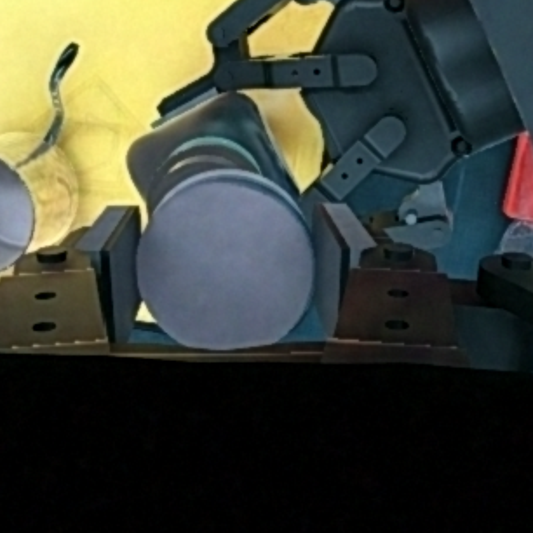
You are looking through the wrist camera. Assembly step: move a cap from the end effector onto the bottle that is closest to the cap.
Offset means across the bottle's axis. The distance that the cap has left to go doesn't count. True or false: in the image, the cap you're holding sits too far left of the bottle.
False
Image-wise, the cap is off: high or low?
Low
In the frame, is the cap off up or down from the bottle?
down
